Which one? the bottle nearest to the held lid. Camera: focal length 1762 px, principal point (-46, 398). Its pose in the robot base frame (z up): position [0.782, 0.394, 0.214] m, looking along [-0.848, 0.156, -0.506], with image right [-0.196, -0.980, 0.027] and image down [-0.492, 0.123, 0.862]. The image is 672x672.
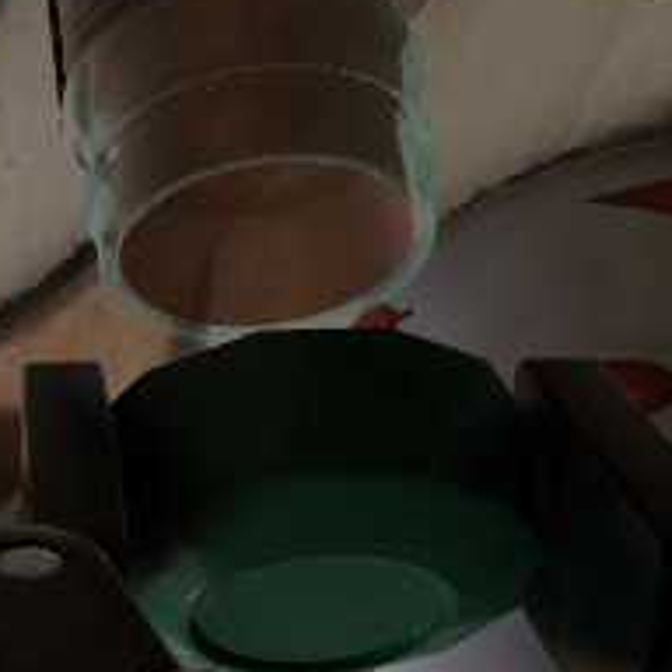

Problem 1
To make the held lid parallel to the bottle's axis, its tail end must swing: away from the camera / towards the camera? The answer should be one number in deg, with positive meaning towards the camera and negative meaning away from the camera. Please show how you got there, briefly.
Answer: If it were straight, the held lid would be seen about 62° from end-on
It's seen about 59° from end-on
Its tail end leans 62 - 59 = 3° towards the camera, so its leading end points away from the camera
So: -3
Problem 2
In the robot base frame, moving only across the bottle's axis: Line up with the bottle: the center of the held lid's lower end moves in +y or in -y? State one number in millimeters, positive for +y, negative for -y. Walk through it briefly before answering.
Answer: Move right ≈ -0.1 mm, along [0.03, -1.00, 0.00]
Move away from the camera ≈ 6.0 mm, along [-1.00, -0.03, 0.00]
y: -0.1 × -1.0 + 6.0 × -0.03 = -0.1 mm
So: -0.1
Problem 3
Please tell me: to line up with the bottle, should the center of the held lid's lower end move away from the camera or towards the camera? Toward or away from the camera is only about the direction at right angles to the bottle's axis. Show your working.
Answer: Leading end at (296, 451), bottle at (267, 255)
Gap along the axis ≈ 26.4 mm
Pushed straight on, it lands at (263, 222)
Its miss has a component of 33.2 px towards the camera
Scale that way ≈ 5.55 px/mm
Offset = 33.2 / 5.55 = 6.0 mm
So: away
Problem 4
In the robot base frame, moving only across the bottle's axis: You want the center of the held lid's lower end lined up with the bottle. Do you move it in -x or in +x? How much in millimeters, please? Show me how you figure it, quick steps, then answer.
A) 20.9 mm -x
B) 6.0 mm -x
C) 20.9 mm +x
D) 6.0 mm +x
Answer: Move right ≈ -0.1 mm, along [0.03, -1.00, 0.00]
Move away from the camera ≈ 6.0 mm, along [-1.00, -0.03, 0.00]
x: -0.1 × 0.03 + 6.0 × -1.0 = -6.0 mm
So: B
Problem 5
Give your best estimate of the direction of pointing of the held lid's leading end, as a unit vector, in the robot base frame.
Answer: [-0.06, -0.01, -1.00]
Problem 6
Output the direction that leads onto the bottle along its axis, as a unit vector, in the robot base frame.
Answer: [0.00, 0.00, -1.00]
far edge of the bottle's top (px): (279, 342)
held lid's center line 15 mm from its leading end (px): (315, 595)
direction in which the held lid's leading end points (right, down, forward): [-0.01, -0.83, 0.55]
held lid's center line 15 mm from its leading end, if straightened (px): (317, 599)
